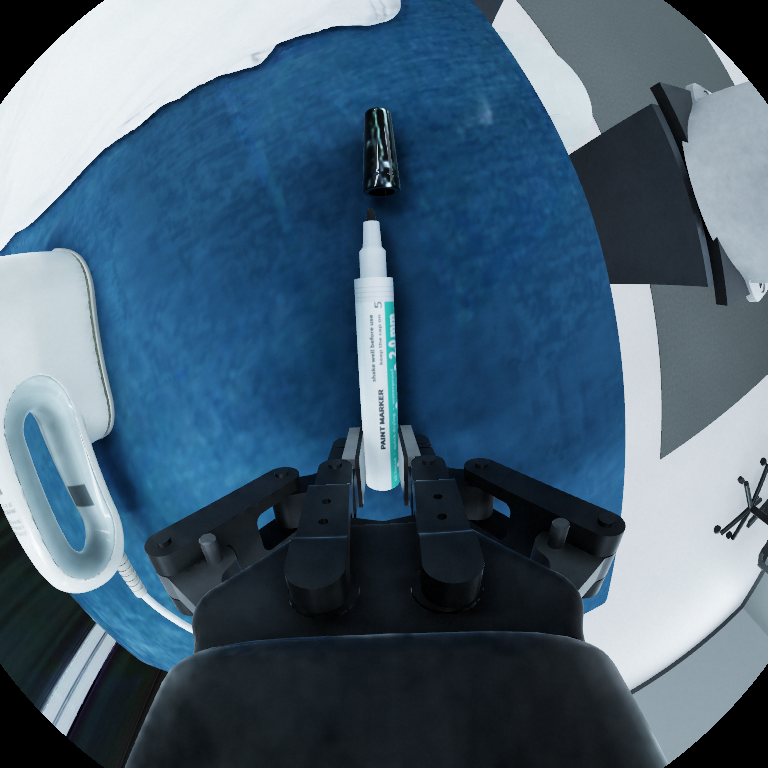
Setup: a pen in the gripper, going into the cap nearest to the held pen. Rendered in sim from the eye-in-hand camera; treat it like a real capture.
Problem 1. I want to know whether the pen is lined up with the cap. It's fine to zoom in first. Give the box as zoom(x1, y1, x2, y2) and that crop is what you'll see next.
zoom(330, 170, 430, 270)
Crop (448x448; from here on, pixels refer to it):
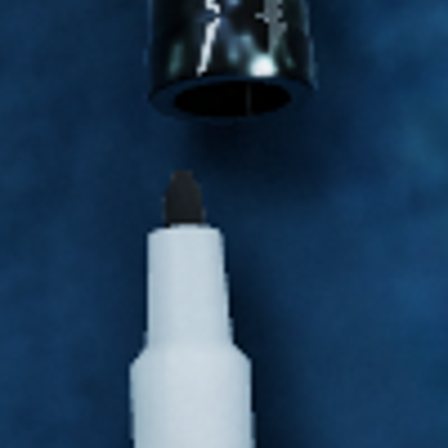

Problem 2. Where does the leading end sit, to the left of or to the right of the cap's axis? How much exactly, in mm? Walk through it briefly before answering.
Leading end at x=182, y=171, cap at x=231, y=99
Gap along the axis ≈ 8.0 mm
Pushed straight in, it lands at x=178, y=96
Its miss has a component of 52.8 px to the left
Scale that way ≈ 10.34 px/mm
Offset = 52.8 / 10.34 = 5.1 mm
Answer: 5.1 mm left
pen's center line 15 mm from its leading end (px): x=188, y=318
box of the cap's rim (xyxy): [173, 80, 290, 117]
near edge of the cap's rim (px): x=231, y=80
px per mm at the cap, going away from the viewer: 3.1
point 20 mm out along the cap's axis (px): x=241, y=290
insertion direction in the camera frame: [-0.05, -0.97, -0.25]
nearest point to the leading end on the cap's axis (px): x=235, y=174
